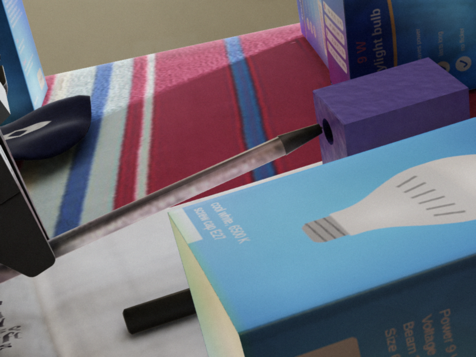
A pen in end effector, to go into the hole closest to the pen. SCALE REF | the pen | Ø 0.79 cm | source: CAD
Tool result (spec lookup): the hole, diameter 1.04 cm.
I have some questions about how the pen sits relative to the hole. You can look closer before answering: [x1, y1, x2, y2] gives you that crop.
[250, 60, 370, 180]
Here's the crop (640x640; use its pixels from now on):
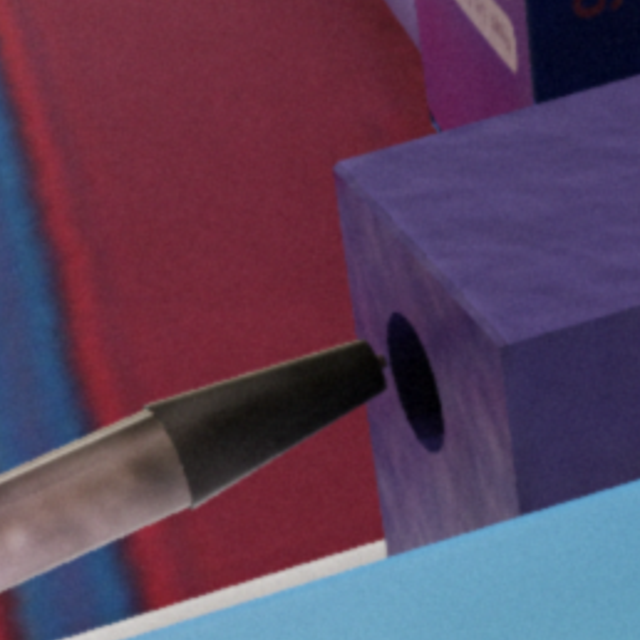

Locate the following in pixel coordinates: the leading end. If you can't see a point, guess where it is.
(386, 358)

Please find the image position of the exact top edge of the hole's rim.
(394, 311)

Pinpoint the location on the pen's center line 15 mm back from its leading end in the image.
(193, 446)

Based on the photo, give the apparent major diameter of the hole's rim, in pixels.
147

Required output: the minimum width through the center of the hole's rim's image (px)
40

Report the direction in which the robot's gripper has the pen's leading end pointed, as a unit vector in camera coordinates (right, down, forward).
[0.90, -0.41, 0.12]

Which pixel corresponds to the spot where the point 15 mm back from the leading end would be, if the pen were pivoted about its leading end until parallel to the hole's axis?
(185, 418)

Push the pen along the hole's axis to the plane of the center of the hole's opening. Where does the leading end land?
(417, 349)

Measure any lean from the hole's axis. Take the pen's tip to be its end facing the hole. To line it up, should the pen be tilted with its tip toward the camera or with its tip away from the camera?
Tilt it 3° with its tip away from the camera.

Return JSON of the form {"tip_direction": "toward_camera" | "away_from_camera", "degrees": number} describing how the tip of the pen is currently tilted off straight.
{"tip_direction": "toward_camera", "degrees": 3}

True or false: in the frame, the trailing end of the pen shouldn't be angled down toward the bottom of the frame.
True

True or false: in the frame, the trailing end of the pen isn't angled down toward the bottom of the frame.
False

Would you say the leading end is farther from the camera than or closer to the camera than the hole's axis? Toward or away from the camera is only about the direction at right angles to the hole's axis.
closer
